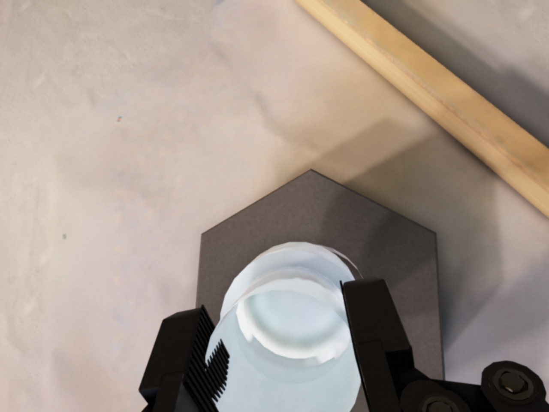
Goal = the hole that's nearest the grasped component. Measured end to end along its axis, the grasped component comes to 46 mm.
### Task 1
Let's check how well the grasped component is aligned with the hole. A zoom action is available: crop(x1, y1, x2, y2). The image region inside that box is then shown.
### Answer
crop(200, 140, 440, 380)
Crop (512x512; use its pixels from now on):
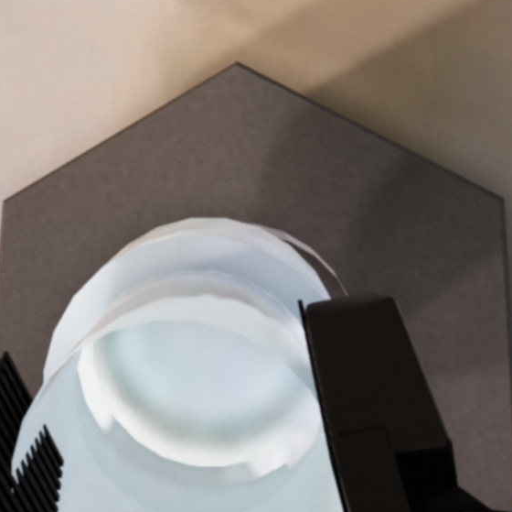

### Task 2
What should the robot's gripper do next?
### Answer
Tilt the grasped component's tail end 6° left and 16° toward the top of the picture, pivoting on its leading end. Then push it straight in.

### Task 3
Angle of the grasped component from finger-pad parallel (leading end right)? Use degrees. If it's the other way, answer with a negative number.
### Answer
0
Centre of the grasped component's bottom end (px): [207, 348]
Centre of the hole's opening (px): [232, 349]
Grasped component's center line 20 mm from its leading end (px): [195, 397]
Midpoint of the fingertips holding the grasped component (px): [171, 369]
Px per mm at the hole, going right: 5.9
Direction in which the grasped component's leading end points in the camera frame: [0.13, -0.04, 0.99]
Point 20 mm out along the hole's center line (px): [211, 350]
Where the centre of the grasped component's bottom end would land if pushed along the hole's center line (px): [233, 347]
